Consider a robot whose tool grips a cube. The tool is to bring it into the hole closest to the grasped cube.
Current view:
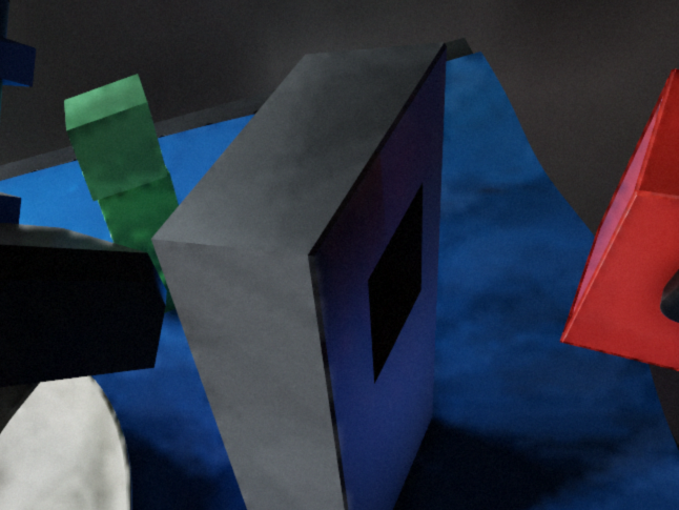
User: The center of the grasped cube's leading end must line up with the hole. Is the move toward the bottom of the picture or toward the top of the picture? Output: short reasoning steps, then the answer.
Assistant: Leading end at [613, 211], hole at [398, 285]
Gap along the axis ≈ 32.5 mm
Pushed straight in, it lands at [391, 200]
Its miss has a component of 84.0 px toward the top of the picture
Scale that way ≈ 5.44 px/mm
Offset = 84.0 / 5.44 = 15.4 mm
So: down
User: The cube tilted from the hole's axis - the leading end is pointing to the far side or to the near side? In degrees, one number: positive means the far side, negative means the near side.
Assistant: -5
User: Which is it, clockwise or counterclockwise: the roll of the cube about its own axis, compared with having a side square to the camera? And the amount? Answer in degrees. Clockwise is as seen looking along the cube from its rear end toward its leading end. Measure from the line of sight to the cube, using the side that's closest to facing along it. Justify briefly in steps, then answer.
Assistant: Across its leading end, its midline runs from [580, 280] to [654, 124]
Square to the camera, that would run from [574, 301] to [656, 110]
So it's rolled about 35° counterclockwise
So: 35° counterclockwise
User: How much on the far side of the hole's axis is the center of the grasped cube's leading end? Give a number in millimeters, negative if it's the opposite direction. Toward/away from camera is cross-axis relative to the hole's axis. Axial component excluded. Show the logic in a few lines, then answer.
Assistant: Leading end at [613, 211], hole at [398, 285]
Gap along the axis ≈ 32.5 mm
Pushed straight in, it lands at [391, 200]
Its miss has a component of 22.8 px to the near side
Scale that way ≈ 1.45 px/mm
Offset = 22.8 / 1.45 = 15.7 mm
So: -15.7
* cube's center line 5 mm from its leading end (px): [653, 217]
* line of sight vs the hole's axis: 76°
